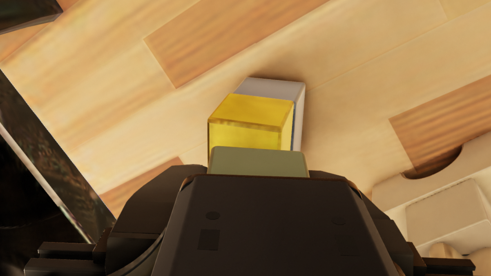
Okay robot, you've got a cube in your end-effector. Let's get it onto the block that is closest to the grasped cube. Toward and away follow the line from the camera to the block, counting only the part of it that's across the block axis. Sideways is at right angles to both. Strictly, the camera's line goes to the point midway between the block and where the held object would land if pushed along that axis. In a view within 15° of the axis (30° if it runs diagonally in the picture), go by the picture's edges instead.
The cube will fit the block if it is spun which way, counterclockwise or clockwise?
counterclockwise
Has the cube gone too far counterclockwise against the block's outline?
No
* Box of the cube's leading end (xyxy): [209, 143, 304, 224]
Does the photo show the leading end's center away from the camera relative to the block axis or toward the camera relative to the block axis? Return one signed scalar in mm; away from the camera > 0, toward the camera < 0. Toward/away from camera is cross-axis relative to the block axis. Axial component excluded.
-20.6
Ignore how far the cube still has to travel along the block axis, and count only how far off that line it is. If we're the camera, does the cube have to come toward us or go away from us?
away from us
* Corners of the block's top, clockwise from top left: (205, 118), (282, 128), (272, 260), (207, 247)
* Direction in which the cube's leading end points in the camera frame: [0.01, -0.46, 0.89]
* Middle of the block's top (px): (241, 193)
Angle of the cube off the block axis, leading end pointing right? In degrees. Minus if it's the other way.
-14
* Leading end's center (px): (254, 186)
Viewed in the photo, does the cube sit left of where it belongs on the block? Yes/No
No
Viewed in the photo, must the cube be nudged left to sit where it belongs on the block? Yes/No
Yes
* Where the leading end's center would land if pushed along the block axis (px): (268, 156)
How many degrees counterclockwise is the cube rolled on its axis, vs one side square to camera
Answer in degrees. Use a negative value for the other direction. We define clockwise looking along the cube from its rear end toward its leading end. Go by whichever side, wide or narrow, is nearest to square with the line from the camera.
-5
